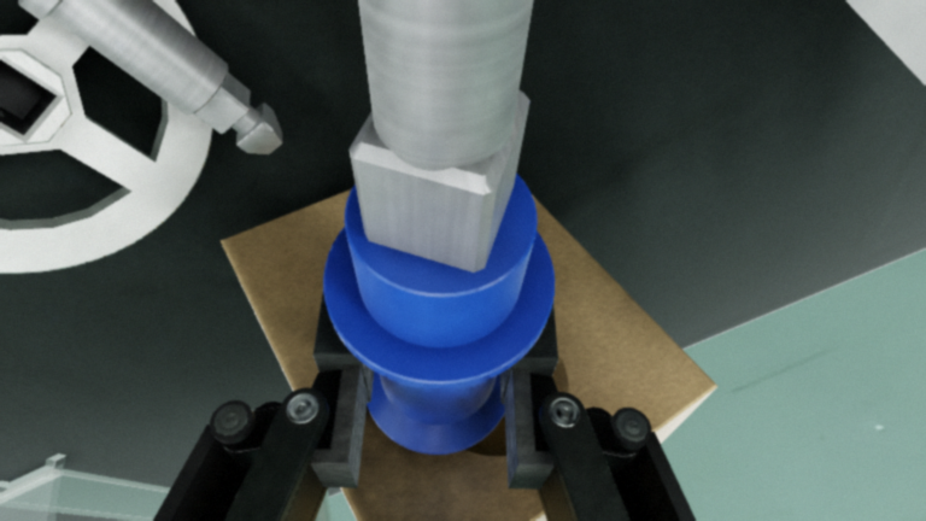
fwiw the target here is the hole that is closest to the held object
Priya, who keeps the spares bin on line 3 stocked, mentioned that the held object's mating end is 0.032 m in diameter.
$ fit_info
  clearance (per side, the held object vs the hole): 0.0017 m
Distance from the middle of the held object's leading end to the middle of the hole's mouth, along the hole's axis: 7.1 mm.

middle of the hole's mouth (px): (492, 379)
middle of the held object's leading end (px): (438, 378)
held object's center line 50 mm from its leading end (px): (440, 254)
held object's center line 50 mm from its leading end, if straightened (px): (442, 228)
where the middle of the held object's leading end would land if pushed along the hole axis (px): (437, 392)

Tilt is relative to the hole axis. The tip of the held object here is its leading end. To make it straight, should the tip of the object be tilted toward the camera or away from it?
The tip should be tilted 5° toward the camera.

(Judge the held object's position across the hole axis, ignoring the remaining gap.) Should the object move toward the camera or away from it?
away

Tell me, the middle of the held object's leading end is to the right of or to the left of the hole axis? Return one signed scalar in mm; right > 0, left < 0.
-12.1

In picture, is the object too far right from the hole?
No
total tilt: 5°
